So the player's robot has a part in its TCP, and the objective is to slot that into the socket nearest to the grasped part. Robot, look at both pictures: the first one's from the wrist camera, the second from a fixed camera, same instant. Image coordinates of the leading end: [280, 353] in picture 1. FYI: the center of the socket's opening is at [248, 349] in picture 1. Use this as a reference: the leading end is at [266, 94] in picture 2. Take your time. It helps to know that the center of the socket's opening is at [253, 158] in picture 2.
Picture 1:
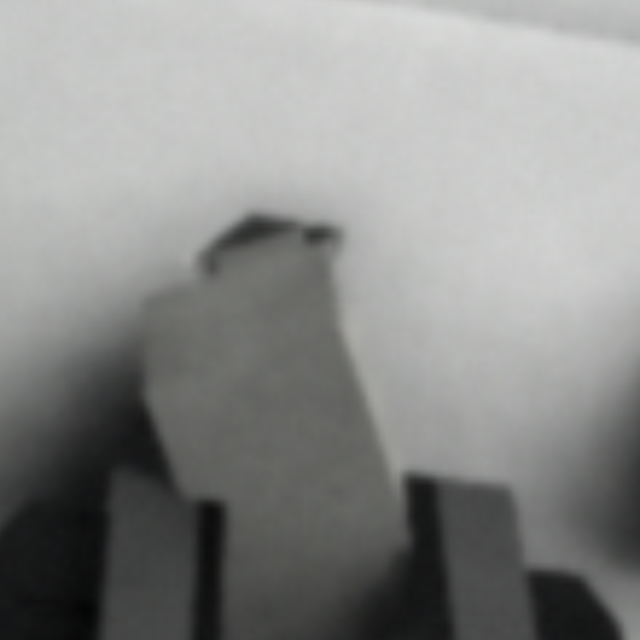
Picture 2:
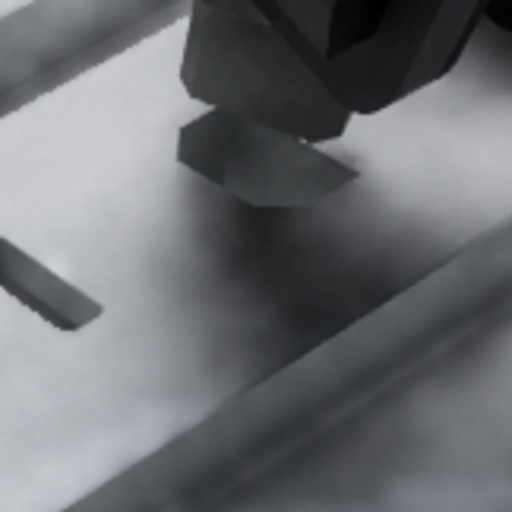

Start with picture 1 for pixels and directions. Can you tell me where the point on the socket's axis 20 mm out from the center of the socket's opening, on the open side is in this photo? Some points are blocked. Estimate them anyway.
[251, 399]
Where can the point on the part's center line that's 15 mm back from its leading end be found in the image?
[289, 440]
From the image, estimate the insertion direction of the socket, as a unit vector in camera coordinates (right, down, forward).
[-0.07, -0.21, 0.98]
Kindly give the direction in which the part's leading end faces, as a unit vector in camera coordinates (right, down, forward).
[-0.08, -0.42, 0.90]
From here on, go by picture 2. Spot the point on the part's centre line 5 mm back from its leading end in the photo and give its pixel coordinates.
[279, 42]
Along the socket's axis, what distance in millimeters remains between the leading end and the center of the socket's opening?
4.9 mm
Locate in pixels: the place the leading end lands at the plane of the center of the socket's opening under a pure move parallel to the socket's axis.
[263, 145]
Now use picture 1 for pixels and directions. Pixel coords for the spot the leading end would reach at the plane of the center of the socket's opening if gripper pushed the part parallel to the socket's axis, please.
[279, 341]
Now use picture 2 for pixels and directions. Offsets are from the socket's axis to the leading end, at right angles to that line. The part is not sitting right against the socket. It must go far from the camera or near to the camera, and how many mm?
Near to the camera, by 2.0 mm.
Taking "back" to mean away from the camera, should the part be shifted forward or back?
forward
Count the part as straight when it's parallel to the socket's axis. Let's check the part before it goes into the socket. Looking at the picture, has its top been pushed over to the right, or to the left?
Right
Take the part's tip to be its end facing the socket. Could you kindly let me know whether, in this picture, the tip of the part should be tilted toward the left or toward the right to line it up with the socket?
The tip should be tilted toward the right.
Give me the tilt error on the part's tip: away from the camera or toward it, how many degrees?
Away from the camera, 7°
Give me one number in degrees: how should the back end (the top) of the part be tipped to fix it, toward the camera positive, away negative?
-7°
